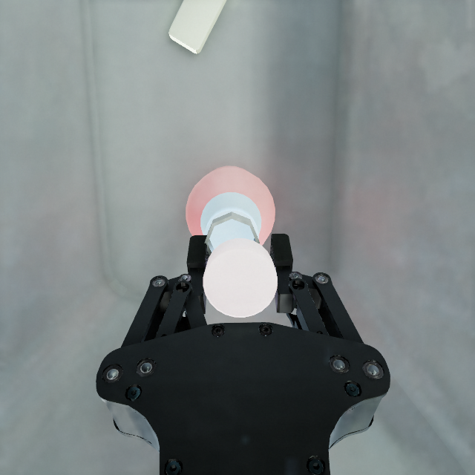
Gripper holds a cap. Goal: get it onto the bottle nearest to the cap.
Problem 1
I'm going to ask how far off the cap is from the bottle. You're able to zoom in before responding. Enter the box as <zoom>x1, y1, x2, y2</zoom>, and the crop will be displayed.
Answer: <zoom>160, 190, 320, 350</zoom>
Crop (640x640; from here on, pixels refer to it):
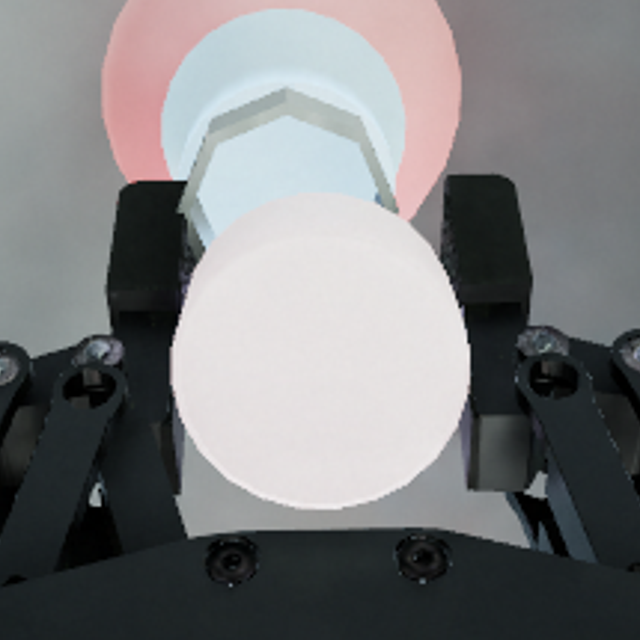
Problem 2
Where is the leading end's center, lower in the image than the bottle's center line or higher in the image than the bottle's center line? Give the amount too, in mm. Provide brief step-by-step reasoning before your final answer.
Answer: Leading end at (319, 325), bottle at (287, 212)
Gap along the axis ≈ 4.1 mm
Pushed straight on, it lands at (318, 314)
Its miss has a component of 102.1 px down in the image
Scale that way ≈ 8.66 px/mm
Offset = 102.1 / 8.66 = 11.8 mm
So: lower, 11.8 mm
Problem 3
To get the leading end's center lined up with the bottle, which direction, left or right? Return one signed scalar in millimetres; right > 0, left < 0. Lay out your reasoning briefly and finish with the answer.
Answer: Leading end at (319, 325), bottle at (287, 212)
Gap along the axis ≈ 4.1 mm
Pushed straight on, it lands at (318, 314)
Its miss has a component of 30.6 px right
Scale that way ≈ 8.96 px/mm
Offset = 30.6 / 8.96 = 3.4 mm
So: -3.4
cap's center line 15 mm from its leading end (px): (320, 368)
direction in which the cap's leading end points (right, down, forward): [0.00, -0.20, 0.98]
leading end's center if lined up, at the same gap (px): (288, 220)
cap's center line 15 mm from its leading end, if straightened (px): (324, 368)
